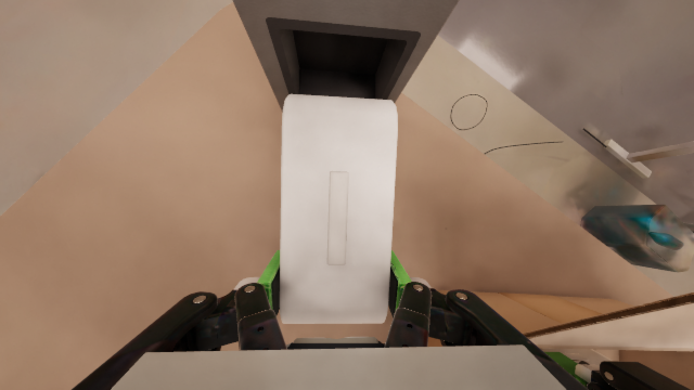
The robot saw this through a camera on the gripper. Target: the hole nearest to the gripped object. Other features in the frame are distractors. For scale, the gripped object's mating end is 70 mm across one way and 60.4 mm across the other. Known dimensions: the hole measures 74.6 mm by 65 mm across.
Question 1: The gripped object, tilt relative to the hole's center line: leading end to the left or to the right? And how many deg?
right, 1°
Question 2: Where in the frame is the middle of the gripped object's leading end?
[340, 107]
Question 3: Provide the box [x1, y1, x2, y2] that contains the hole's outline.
[278, 28, 408, 109]
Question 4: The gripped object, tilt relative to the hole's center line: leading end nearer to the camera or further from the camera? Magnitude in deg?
nearer, 9°
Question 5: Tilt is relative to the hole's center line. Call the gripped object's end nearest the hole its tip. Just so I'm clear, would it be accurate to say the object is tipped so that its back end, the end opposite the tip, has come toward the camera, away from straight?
No
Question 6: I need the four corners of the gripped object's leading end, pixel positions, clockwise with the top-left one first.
[287, 91], [393, 97], [378, 118], [299, 114]
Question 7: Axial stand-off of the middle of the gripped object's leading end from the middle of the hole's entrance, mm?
18.3 mm
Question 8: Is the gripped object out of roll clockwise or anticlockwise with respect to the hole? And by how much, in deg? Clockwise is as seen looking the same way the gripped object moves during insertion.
anticlockwise, 2°
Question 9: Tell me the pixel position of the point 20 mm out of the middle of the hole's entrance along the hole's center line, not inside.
[340, 109]
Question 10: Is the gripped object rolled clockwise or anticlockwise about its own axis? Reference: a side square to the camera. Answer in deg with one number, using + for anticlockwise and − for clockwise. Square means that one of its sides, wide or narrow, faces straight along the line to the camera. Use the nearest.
-1
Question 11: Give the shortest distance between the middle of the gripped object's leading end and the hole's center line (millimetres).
0.3 mm
